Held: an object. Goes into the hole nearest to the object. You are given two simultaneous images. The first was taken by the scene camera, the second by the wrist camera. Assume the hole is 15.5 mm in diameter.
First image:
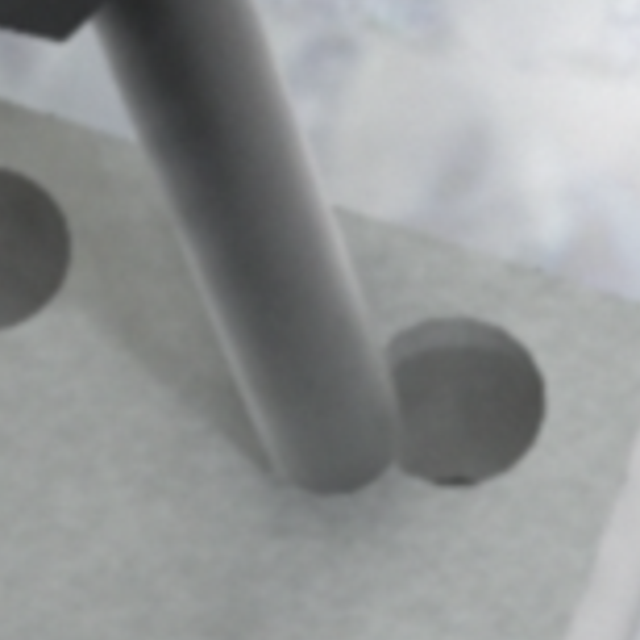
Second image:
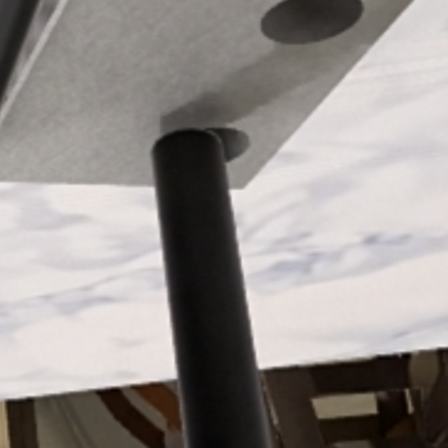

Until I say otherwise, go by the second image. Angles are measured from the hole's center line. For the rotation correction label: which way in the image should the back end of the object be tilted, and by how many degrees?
Right, 2°

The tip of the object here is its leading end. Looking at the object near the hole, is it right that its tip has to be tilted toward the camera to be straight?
Yes

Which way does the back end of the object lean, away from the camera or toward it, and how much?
Toward the camera, 7 degrees.

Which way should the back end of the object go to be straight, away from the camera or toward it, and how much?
Away from the camera, 7 degrees.

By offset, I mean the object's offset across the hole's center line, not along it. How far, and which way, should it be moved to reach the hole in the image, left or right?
3.3 mm right

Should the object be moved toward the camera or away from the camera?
away from the camera
